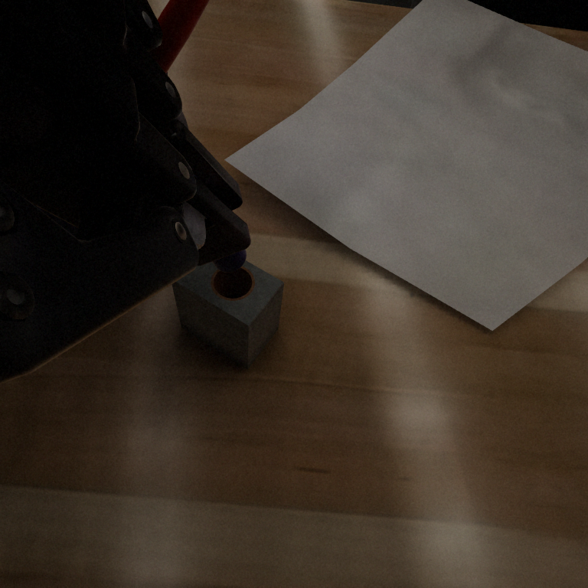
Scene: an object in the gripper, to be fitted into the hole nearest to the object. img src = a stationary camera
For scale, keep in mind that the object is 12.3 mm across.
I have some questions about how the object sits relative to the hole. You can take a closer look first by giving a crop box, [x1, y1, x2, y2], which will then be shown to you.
[170, 210, 280, 320]
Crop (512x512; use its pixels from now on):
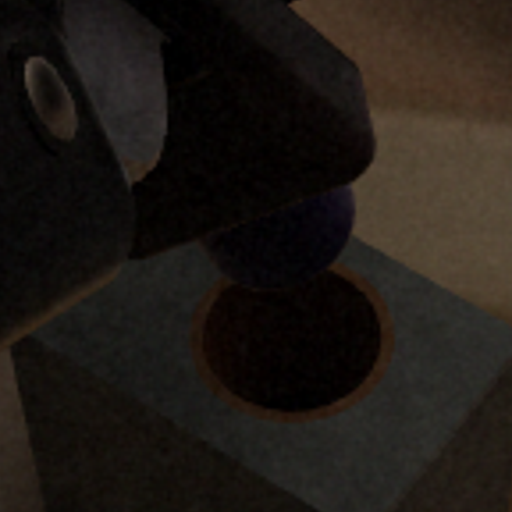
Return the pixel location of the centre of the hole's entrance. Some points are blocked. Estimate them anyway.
(292, 336)
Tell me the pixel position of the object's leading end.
(281, 221)
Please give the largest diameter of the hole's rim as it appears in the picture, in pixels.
178
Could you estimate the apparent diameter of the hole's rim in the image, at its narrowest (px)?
146
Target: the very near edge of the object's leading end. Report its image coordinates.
(287, 293)
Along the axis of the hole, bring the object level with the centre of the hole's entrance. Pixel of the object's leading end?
(285, 335)
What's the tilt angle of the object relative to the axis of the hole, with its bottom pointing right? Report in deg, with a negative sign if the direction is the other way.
+17
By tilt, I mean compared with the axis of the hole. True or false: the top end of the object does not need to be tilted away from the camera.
False
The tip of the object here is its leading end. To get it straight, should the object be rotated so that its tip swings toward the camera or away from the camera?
Toward the camera
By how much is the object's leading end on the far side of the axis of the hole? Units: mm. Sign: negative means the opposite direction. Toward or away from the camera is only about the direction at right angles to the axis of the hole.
0
